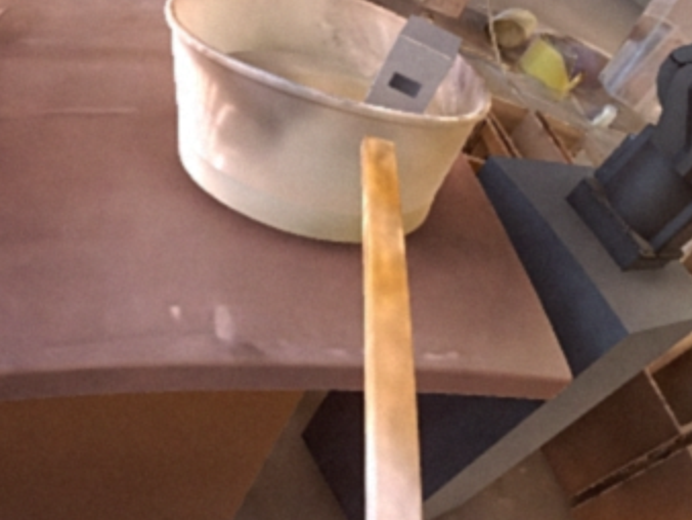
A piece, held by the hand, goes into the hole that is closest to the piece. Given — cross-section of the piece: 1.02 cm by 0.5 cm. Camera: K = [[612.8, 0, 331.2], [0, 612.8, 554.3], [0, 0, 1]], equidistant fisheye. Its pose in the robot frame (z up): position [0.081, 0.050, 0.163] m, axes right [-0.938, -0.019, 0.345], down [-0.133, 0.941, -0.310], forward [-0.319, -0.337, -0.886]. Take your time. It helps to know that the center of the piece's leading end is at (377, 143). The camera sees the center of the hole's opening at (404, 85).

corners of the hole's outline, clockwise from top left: (394, 71), (423, 85), (415, 98), (386, 85)
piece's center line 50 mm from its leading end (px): (383, 235)
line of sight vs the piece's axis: 30°
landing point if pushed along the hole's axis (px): (405, 85)
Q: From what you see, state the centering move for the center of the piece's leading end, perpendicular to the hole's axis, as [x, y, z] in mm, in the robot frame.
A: [0.2, 0.0, 0.0]
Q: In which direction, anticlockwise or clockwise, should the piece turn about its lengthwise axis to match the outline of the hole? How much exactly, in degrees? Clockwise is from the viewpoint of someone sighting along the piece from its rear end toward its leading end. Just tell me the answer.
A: clockwise, 4°
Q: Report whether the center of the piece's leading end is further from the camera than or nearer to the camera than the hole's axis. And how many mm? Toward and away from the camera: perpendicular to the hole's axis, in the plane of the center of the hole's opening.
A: 0.0 mm
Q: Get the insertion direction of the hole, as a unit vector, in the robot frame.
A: [-0.24, -0.97, 0.00]
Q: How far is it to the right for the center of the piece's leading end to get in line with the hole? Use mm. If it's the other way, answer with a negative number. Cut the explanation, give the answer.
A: -0.2
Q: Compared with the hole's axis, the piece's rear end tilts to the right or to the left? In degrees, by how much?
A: right, 13°
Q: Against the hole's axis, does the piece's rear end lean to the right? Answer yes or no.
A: yes
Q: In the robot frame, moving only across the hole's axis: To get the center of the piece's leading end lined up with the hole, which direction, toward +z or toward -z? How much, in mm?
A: 0.0 mm
